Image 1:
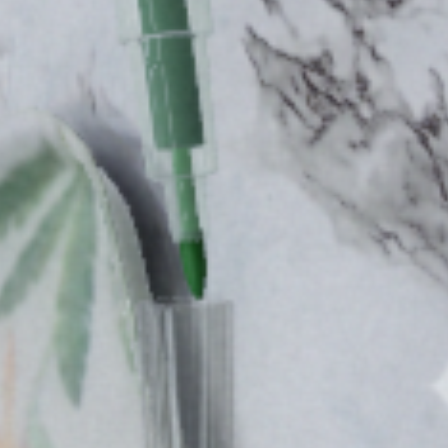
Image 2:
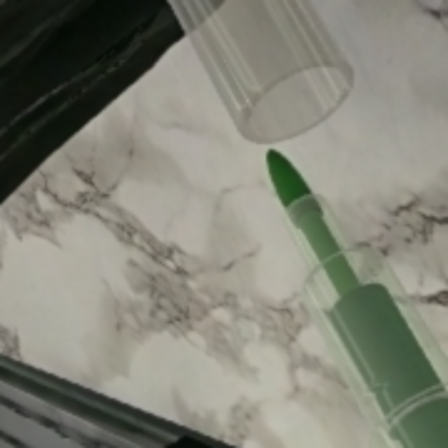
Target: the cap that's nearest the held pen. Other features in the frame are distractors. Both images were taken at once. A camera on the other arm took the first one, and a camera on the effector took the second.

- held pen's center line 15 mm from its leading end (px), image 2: [352, 293]
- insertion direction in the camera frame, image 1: [0.01, 0.99, 0.15]
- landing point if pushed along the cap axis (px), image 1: [199, 306]
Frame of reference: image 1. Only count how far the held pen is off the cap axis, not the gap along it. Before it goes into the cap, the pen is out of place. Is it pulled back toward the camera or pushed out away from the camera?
Pulled back
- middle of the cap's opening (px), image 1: [186, 302]
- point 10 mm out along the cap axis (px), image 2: [357, 205]
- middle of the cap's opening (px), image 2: [297, 102]
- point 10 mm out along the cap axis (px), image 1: [184, 209]
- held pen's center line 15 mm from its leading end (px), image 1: [181, 156]
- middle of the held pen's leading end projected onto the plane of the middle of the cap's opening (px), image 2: [265, 143]
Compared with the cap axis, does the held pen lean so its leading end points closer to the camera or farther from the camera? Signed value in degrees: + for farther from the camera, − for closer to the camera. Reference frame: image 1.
-2.7
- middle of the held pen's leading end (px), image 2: [269, 149]
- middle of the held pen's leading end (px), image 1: [199, 300]
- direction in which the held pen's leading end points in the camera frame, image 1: [0.11, 0.99, 0.11]
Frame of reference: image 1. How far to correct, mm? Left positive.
1.4 mm
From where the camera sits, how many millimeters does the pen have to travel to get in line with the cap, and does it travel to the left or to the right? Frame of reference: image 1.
1.4 mm, to the left
